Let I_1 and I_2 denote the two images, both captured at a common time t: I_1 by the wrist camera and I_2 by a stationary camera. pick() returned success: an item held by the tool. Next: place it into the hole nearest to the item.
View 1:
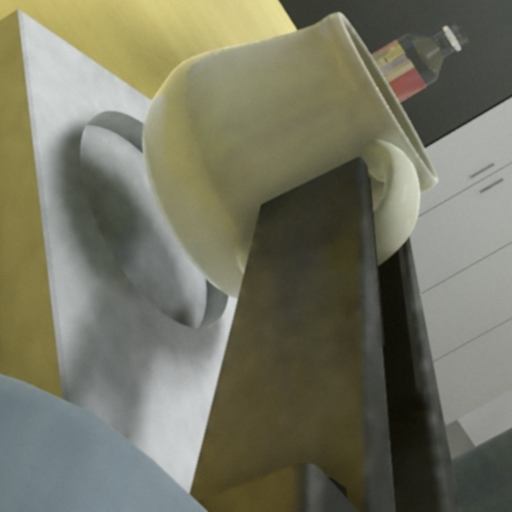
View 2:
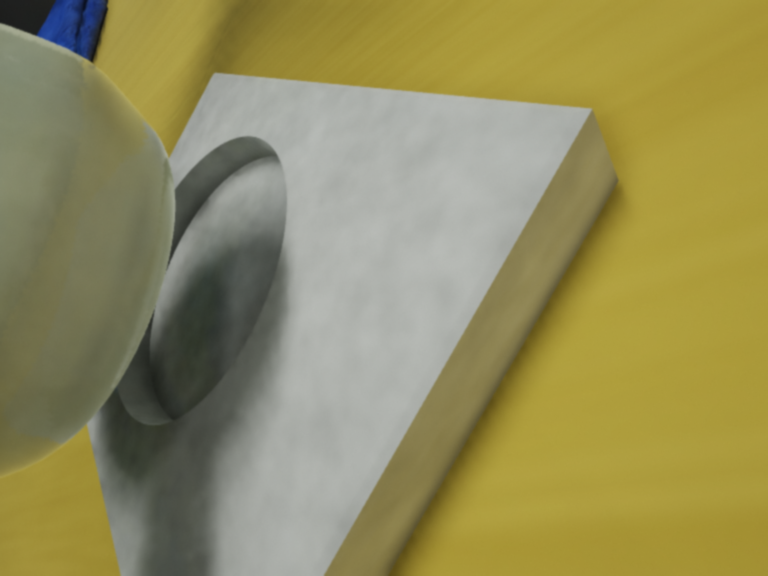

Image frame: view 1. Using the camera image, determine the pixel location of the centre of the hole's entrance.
(162, 212)
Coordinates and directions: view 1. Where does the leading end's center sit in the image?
(203, 201)
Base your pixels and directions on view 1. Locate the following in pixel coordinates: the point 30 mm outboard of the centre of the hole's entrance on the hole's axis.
(233, 169)
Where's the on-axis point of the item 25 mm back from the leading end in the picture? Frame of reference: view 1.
(267, 165)
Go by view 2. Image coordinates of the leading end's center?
(102, 287)
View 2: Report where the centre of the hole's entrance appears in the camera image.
(187, 269)
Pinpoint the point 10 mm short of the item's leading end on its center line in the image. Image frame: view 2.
(50, 274)
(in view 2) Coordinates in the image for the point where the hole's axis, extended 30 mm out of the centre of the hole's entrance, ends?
(61, 225)
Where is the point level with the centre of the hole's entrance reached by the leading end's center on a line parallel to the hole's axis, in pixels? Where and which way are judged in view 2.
(184, 309)
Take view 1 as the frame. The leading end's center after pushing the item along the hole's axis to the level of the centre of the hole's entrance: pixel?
(154, 230)
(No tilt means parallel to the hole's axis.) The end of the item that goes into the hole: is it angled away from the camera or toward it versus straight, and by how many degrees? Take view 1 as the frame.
Away from the camera, 2°
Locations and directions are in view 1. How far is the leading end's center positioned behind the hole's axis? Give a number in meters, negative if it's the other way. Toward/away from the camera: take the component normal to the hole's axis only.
-0.0122
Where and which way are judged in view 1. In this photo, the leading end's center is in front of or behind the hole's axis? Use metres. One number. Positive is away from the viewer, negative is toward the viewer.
-0.0122
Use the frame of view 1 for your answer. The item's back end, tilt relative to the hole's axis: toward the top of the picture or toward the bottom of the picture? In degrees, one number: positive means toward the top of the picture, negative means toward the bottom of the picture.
-1
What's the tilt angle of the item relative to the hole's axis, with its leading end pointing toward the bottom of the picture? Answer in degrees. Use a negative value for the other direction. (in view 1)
-1
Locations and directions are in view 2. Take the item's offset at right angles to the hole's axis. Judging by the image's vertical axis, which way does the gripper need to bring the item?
Up
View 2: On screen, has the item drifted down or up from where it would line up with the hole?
Down
